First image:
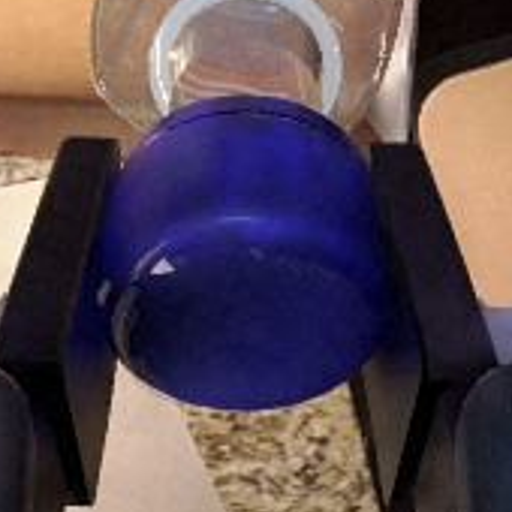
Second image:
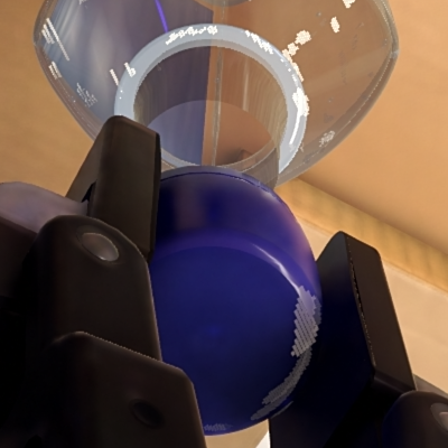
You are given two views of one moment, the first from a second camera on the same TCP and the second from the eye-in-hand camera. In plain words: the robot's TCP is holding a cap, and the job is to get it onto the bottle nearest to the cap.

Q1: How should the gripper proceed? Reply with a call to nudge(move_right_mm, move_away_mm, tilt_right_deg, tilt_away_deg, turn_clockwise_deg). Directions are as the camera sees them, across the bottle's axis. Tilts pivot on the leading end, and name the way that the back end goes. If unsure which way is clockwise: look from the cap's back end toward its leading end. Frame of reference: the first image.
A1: nudge(0.3, 0.5, 1, -9, 0)

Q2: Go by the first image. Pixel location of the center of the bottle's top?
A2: (246, 112)

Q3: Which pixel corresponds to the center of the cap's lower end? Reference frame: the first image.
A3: (245, 197)

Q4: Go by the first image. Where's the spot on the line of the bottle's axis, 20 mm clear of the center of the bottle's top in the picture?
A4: (247, 174)

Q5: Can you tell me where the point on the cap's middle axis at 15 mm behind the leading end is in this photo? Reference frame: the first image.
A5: (243, 288)

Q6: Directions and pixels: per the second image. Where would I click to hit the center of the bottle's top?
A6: (206, 166)

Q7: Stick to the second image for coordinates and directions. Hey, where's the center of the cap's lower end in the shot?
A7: (199, 262)

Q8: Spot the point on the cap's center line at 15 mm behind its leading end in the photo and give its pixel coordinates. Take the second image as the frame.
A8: (205, 313)

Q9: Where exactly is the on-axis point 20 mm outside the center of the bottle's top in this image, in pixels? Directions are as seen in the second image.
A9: (201, 233)

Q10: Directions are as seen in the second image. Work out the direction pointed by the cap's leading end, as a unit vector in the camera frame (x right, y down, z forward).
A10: [-0.04, -0.24, 0.97]

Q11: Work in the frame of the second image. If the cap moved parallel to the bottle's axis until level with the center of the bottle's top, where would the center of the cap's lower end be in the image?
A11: (206, 169)

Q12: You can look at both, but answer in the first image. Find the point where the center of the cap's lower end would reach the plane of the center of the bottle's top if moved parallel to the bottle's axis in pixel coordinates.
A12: (244, 109)
